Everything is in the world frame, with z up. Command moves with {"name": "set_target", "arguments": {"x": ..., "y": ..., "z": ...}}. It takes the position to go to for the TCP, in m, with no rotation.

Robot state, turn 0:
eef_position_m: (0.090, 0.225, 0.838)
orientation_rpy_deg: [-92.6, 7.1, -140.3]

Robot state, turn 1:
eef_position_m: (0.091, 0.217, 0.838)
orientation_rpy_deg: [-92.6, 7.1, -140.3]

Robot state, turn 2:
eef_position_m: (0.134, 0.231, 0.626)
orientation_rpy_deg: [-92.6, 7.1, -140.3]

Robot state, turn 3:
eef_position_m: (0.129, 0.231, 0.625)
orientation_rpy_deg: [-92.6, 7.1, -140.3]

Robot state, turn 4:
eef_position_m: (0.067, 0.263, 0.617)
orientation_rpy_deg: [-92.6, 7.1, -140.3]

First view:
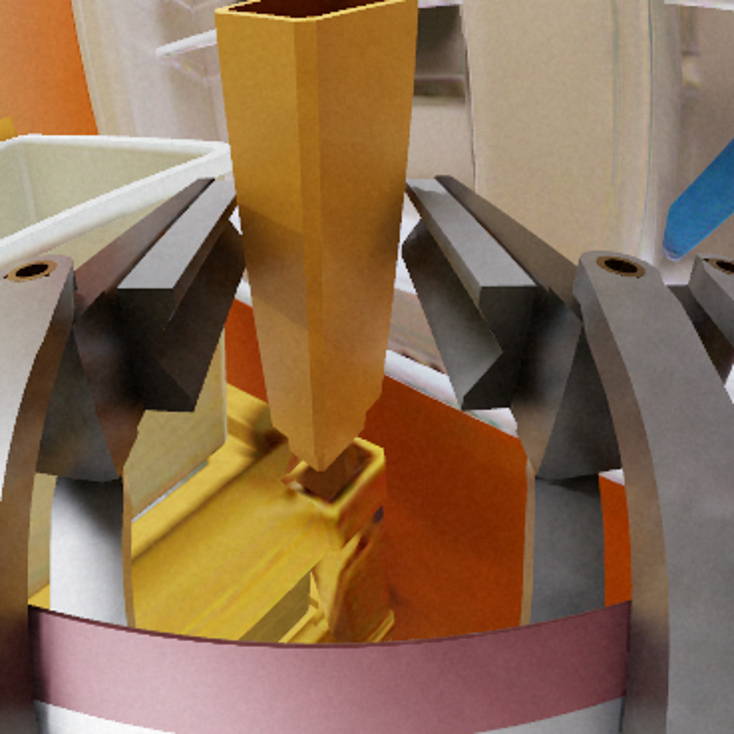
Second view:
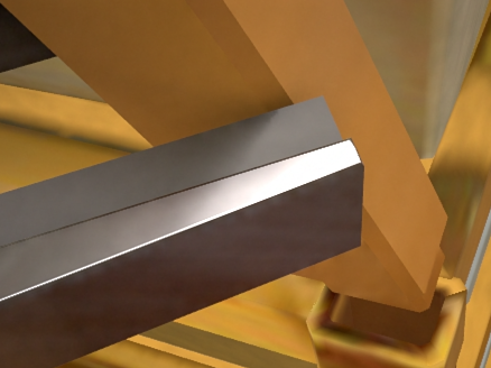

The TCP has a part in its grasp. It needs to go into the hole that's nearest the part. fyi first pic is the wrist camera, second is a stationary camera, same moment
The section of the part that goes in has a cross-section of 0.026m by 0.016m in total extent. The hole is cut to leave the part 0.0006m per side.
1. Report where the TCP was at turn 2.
(0.134, 0.231, 0.626)
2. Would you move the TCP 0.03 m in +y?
{"name": "set_target", "arguments": {"x": 0.067, "y": 0.293, "z": 0.617}}
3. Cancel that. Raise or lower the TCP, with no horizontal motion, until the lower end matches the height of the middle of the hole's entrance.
{"name": "set_target", "arguments": {"x": 0.067, "y": 0.263, "z": 0.601}}
